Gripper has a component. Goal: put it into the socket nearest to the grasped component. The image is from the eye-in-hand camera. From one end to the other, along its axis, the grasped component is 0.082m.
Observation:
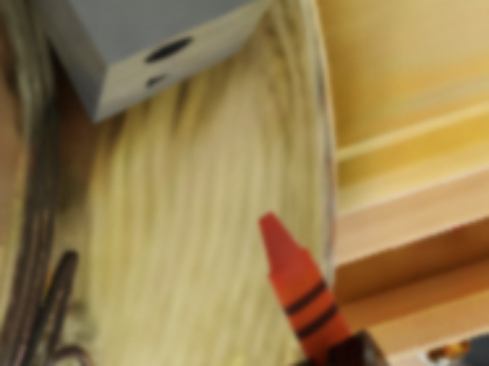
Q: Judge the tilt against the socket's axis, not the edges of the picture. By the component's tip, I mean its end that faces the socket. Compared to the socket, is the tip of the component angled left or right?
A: Right.
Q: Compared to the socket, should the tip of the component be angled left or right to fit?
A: Left.
